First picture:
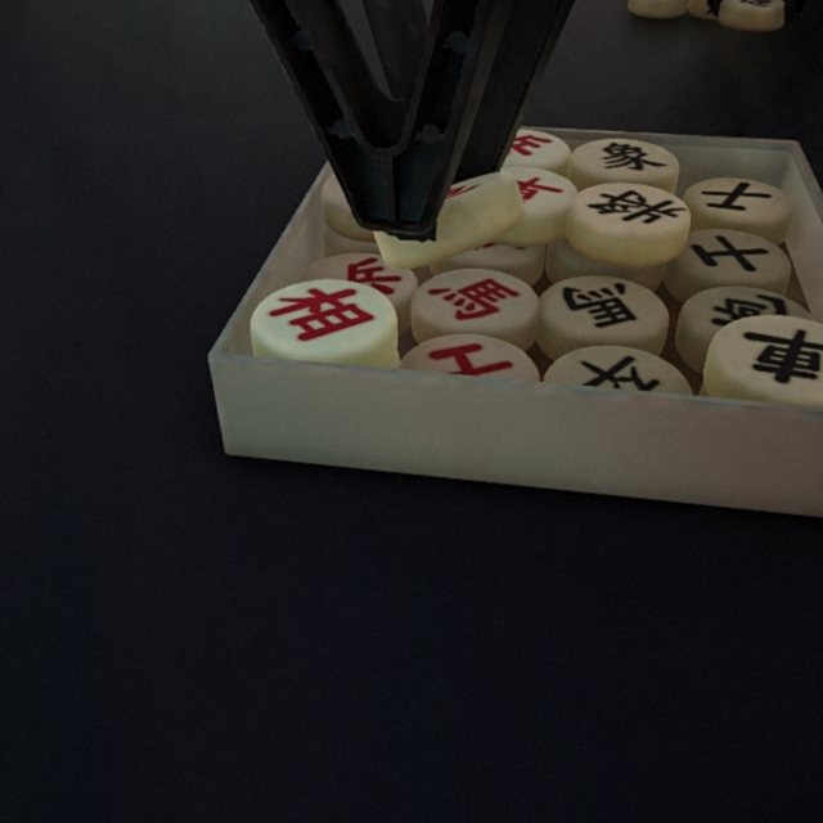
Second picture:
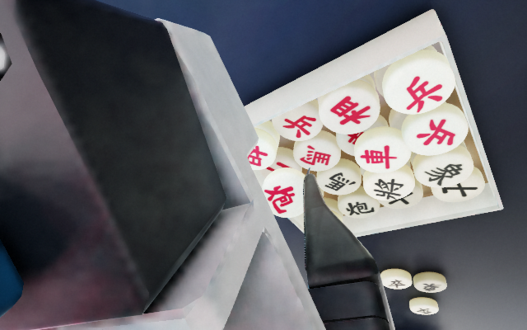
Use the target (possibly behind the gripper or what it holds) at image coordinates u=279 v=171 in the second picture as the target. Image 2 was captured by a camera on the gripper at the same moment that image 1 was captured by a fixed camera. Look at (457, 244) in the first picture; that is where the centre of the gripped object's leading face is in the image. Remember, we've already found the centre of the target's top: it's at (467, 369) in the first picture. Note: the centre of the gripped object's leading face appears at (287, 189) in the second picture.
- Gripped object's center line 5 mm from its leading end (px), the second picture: (286, 193)
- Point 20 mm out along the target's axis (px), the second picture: (275, 198)
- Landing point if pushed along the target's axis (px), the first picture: (455, 336)
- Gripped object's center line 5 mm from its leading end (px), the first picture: (448, 218)
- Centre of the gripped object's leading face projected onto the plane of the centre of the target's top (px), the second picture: (290, 162)
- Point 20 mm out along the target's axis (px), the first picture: (470, 272)
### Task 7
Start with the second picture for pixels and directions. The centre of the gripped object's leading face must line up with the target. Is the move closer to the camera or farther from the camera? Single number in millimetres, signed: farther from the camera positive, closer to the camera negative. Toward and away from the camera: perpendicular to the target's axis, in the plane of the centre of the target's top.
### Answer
9.4
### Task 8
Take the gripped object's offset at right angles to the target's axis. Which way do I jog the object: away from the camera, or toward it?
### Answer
away
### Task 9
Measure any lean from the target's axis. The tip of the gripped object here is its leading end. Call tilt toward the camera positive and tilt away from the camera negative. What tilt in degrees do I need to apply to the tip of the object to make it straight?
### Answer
+27°
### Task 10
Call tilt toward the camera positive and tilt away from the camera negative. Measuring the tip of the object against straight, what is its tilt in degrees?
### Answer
-27°
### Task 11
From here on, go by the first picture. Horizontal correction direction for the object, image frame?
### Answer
right
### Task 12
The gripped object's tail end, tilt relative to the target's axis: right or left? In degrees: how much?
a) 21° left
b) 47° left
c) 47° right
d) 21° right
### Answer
a
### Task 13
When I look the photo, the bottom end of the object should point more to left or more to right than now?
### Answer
left
